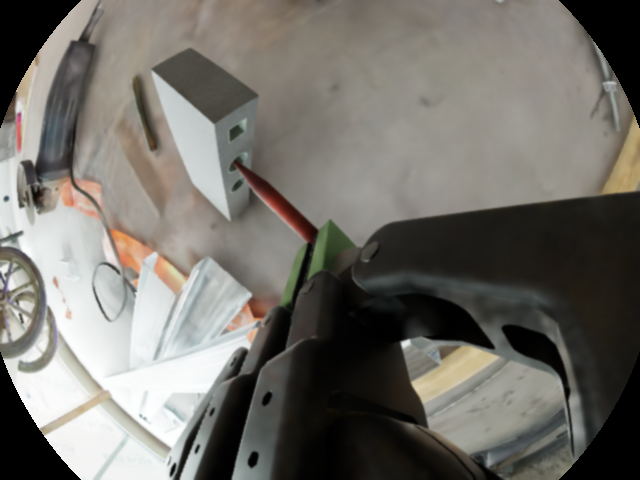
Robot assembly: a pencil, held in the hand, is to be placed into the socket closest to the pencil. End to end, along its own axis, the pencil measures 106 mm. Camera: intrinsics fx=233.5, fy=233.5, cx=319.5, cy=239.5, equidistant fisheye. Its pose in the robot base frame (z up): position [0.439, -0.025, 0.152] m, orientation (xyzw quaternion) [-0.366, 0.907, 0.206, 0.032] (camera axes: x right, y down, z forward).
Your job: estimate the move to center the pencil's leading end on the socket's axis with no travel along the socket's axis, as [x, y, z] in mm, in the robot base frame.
[0.0, 1.5, -5.0]

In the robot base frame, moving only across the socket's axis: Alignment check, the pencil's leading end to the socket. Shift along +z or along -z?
-z

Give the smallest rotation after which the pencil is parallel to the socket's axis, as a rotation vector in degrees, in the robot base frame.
[0, 0, 1]

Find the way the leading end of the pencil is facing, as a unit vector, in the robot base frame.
[1.00, -0.02, 0.00]

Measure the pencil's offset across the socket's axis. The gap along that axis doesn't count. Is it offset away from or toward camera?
Toward
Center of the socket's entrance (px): (237, 162)
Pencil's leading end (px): (233, 160)
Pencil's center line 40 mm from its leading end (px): (300, 224)
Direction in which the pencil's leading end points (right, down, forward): [-0.72, -0.69, -0.10]
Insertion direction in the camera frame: [-0.73, -0.68, -0.09]
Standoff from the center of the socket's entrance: 0 mm
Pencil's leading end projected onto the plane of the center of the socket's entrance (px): (233, 160)
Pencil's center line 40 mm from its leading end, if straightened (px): (301, 223)
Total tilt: 1°
